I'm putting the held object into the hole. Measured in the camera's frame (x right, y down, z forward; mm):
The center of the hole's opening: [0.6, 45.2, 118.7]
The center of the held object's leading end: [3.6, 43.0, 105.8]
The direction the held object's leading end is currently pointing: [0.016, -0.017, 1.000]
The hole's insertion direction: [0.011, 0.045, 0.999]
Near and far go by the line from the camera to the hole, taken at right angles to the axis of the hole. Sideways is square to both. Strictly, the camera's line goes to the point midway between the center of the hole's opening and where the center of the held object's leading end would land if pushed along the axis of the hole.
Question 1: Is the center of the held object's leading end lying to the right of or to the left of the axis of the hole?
Right
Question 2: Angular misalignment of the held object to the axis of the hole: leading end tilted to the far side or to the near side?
Near side
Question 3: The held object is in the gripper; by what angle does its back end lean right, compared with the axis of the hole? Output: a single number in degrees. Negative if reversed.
0
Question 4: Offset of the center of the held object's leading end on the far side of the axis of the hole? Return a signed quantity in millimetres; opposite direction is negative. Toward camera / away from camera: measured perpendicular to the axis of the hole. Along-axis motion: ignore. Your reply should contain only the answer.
-1.5
